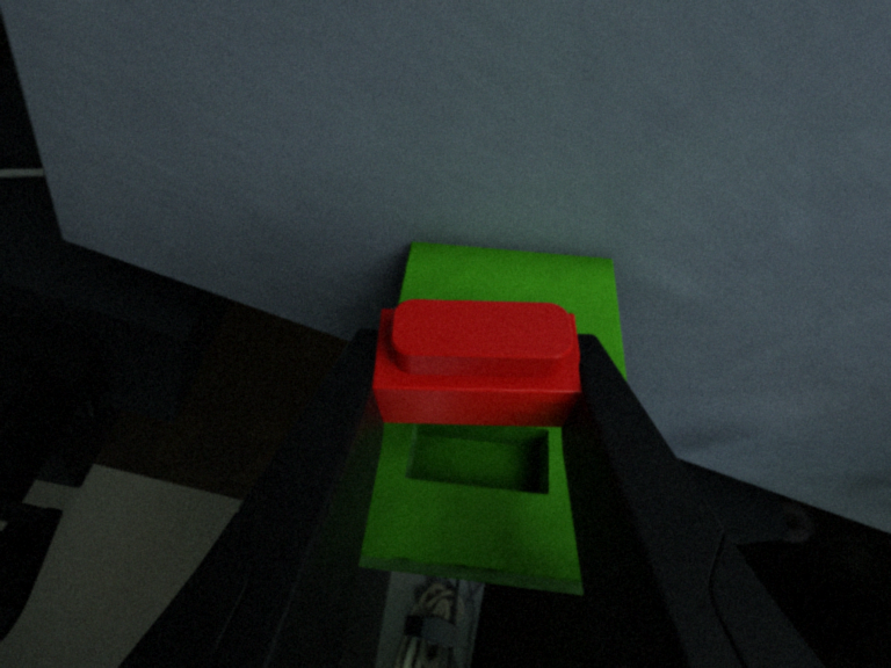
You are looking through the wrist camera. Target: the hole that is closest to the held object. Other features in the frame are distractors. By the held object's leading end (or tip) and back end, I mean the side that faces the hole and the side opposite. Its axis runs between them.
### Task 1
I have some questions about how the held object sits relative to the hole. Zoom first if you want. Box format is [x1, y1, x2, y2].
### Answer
[310, 220, 620, 530]
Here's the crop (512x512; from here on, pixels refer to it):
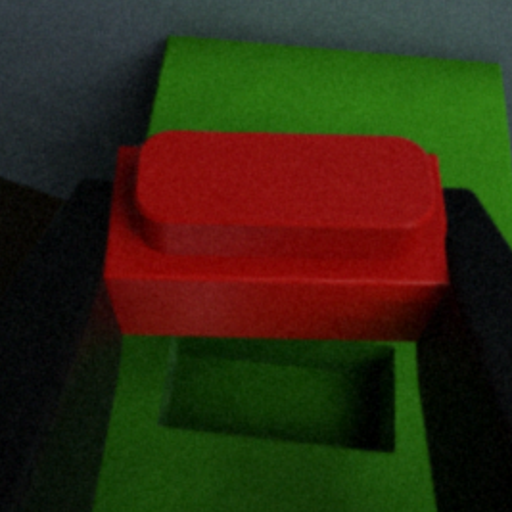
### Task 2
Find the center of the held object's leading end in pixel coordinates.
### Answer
x=267, y=277
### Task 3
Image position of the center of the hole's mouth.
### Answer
x=279, y=384
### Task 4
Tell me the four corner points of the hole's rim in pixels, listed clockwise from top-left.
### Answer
x=173, y=322, x=394, y=345, x=395, y=453, x=156, y=426
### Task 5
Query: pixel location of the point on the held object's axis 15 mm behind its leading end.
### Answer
x=275, y=213
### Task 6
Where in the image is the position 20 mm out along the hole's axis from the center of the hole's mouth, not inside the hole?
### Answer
x=289, y=331
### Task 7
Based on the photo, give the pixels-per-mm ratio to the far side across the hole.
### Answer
6.5
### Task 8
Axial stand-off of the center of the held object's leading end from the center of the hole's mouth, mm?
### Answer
34 mm
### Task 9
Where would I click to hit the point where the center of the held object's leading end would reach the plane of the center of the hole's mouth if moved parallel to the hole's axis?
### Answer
x=255, y=380
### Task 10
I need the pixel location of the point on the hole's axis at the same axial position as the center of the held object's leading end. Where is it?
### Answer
x=299, y=282
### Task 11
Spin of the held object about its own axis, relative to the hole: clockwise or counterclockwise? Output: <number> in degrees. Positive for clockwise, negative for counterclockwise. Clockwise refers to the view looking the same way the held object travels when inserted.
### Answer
-5
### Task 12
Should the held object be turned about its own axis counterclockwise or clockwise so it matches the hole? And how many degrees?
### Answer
Clockwise, 5°
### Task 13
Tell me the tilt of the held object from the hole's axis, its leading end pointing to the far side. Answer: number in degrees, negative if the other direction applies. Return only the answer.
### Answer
3
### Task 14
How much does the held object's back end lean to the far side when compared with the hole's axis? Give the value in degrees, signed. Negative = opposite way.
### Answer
-3
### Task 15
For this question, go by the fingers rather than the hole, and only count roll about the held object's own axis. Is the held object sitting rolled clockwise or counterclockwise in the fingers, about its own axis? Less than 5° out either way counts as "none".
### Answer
none
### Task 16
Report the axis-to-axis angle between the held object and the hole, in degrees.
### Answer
3°
